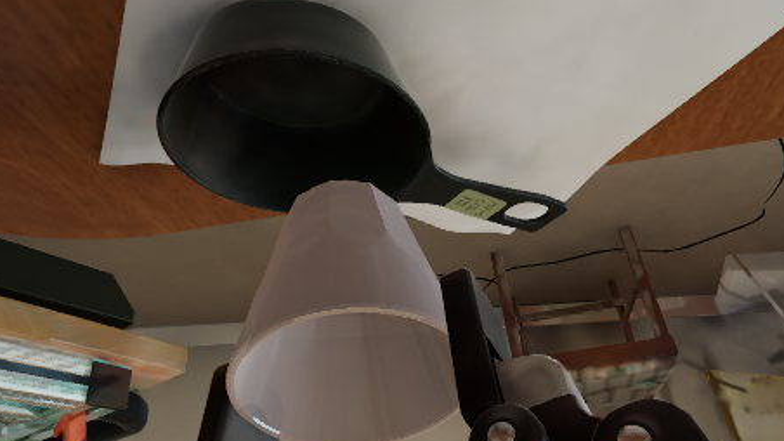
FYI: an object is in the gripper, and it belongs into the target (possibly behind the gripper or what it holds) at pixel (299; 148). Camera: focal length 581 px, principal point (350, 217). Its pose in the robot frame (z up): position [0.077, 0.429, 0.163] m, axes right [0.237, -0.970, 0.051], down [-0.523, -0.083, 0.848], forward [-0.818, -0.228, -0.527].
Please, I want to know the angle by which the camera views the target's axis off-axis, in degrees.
51°
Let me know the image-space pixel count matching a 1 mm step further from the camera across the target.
1.9
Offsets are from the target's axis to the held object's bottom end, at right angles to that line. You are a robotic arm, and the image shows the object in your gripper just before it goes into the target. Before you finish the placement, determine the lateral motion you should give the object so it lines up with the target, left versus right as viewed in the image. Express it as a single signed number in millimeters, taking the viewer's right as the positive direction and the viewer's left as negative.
-13.4 mm
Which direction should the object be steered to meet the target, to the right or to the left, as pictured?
It should be steered to the left.
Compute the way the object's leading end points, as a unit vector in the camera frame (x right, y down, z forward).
[-0.05, -0.66, 0.75]
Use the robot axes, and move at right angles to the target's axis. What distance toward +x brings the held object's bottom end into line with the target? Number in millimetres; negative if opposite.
-4.2
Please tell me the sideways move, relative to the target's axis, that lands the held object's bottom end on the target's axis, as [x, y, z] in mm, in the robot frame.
[-4.2, 12.8, 0.0]
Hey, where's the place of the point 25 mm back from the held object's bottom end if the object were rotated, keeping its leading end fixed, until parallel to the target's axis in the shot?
(347, 298)
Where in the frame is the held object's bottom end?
(343, 223)
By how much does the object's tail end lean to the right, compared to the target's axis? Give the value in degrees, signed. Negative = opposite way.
0
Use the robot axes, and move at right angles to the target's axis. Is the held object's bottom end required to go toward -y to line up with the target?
no
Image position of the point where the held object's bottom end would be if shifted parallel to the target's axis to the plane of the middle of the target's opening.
(339, 144)
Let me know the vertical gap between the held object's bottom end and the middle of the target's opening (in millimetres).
30.7 mm
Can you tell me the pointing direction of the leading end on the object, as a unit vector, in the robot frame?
[-0.28, -0.07, -0.96]
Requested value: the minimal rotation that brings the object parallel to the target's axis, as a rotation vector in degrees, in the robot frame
[4, -16, 0]
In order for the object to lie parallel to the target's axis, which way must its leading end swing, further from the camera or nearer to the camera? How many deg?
nearer, 16°
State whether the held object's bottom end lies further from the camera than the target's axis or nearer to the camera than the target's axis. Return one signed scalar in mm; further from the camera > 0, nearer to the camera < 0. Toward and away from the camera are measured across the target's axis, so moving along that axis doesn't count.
-1.4
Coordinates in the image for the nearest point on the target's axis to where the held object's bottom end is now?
(299, 226)
